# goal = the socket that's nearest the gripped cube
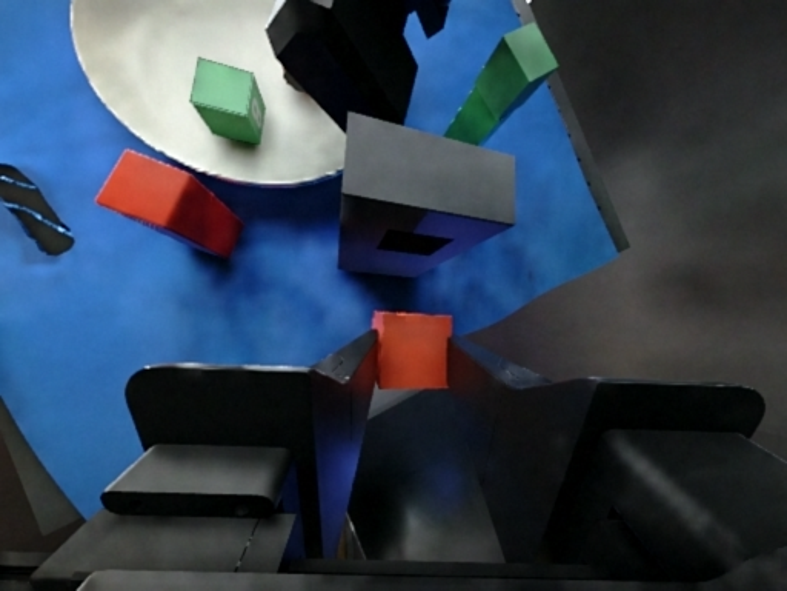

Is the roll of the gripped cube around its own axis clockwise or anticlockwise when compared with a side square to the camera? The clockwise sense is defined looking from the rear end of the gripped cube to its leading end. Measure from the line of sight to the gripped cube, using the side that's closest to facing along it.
Clockwise
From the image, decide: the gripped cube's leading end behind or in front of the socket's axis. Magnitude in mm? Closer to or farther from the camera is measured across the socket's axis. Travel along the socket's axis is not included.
Can't tell exactly from this view: probably between 3.0 mm in front and 6.0 mm behind. I'd look again from closer, or from another side.
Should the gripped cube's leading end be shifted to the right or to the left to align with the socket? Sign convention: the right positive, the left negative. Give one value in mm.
-0.2
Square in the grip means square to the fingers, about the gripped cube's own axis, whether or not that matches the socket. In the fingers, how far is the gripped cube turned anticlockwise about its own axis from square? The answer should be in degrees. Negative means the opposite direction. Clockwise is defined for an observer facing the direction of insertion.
-12
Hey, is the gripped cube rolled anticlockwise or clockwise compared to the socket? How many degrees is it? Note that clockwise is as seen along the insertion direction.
1 degree anticlockwise
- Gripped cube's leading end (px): (409,313)
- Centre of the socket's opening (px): (411,244)
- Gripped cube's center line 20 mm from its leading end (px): (407,356)
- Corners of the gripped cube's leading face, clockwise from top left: (373,311), (428,314), (452,316), (383,312)
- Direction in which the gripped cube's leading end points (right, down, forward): [0.06, -1.00, 0.06]
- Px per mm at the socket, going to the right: 2.0
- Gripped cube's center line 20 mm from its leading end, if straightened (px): (407,356)
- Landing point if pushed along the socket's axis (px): (412,244)
